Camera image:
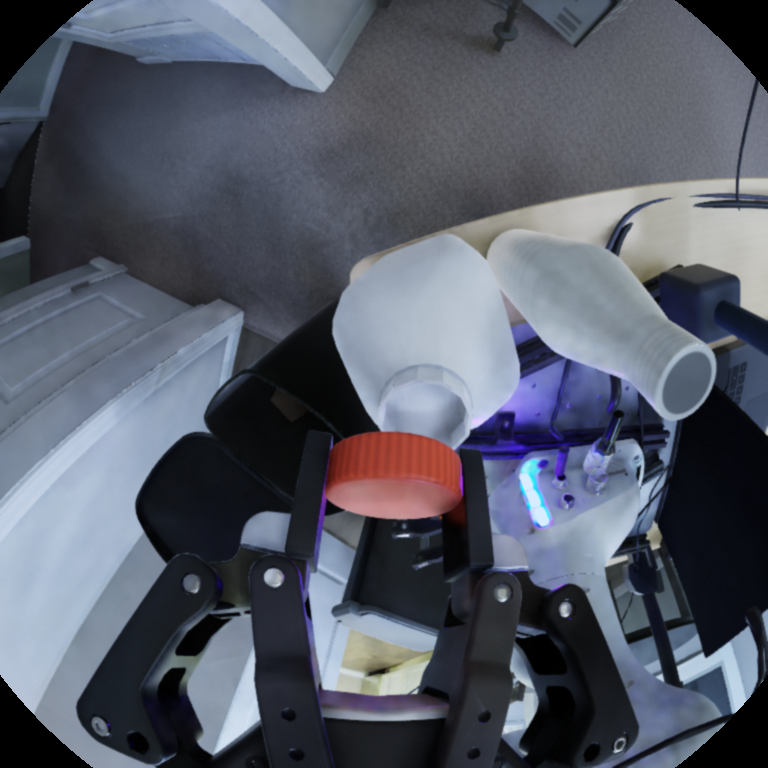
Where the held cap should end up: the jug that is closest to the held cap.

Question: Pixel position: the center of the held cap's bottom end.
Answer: (394, 461)
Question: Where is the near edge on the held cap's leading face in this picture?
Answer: (398, 428)
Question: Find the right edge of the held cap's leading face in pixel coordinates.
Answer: (459, 464)
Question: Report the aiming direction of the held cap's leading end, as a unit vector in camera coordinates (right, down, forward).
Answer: [0.07, -0.79, 0.61]
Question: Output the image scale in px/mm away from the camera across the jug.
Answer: 2.3
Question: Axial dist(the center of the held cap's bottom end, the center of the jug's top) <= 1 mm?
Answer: no
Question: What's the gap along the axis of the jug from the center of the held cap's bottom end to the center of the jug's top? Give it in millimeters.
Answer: 22.7 mm
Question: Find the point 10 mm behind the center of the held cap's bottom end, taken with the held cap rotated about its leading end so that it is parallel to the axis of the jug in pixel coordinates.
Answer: (390, 485)
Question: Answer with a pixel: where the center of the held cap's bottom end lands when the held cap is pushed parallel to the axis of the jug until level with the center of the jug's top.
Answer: (401, 419)
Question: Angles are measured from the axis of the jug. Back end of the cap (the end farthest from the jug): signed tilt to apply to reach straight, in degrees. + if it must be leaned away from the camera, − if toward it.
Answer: -23°
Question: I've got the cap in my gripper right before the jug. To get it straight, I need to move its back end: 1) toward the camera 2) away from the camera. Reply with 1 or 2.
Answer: 1
